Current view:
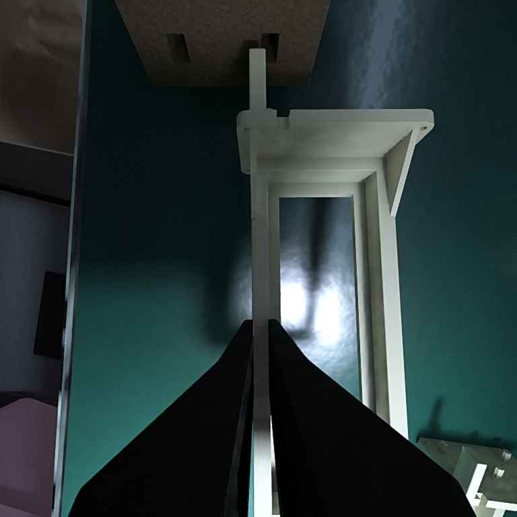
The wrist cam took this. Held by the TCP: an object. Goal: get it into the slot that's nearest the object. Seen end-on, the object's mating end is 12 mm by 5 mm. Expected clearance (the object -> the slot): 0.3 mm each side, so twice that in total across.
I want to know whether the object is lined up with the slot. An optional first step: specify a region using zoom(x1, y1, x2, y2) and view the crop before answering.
zoom(160, 0, 370, 210)
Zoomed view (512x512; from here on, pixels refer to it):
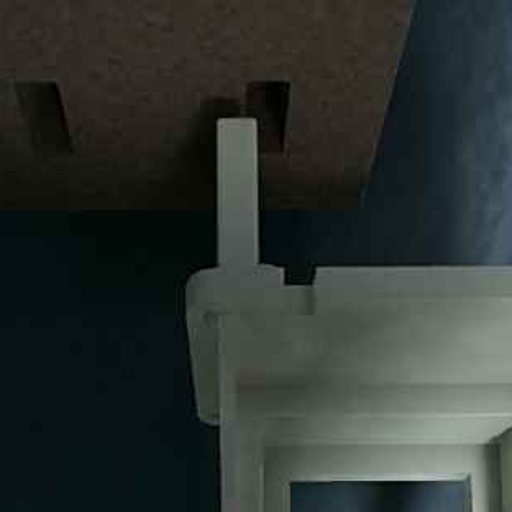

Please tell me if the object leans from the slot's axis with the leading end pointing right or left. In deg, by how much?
Right, 1°

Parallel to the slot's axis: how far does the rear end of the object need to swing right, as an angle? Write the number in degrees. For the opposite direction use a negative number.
1

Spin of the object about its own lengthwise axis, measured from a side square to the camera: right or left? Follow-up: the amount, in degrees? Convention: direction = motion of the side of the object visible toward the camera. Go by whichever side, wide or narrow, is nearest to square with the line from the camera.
Right, 1°

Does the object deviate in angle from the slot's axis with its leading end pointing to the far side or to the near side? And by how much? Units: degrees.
Near side, 1°

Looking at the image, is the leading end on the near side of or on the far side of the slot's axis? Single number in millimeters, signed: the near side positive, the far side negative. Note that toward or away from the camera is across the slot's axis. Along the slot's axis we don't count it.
2

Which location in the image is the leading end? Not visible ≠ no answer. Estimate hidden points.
[236, 150]

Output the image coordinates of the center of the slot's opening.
[265, 119]

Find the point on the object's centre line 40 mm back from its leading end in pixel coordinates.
[239, 444]

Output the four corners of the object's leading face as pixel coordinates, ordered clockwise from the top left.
[216, 115], [256, 115], [254, 180], [218, 181]

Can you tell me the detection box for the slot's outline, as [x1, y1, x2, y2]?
[243, 80, 290, 153]

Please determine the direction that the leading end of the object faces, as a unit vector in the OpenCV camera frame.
[-0.01, -0.99, 0.12]

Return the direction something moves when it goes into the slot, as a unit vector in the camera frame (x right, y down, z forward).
[-0.03, -0.99, 0.13]

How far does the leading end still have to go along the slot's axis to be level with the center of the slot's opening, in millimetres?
6 mm

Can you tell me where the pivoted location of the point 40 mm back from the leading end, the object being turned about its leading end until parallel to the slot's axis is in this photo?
[245, 442]

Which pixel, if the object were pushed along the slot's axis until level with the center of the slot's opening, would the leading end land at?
[235, 110]
